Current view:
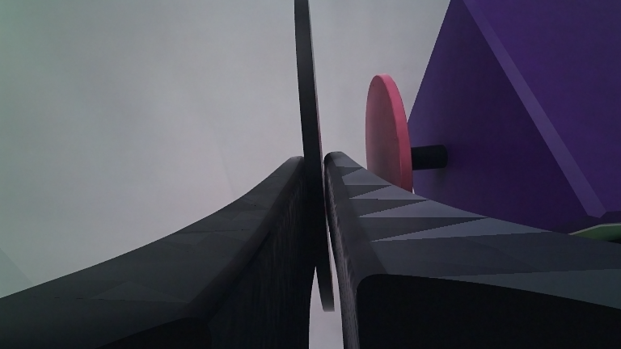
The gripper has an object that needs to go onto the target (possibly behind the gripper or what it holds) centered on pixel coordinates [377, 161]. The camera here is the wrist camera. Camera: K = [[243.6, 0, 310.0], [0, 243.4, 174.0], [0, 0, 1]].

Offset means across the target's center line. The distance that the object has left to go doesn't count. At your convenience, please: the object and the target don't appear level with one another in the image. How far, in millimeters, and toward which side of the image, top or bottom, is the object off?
Toward the top, 6 mm
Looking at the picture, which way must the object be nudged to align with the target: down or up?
Down
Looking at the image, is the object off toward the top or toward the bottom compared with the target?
It's off toward the top of the image.
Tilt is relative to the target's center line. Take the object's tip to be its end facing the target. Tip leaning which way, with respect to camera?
Away from the camera.
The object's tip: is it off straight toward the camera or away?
Away, by 2°.
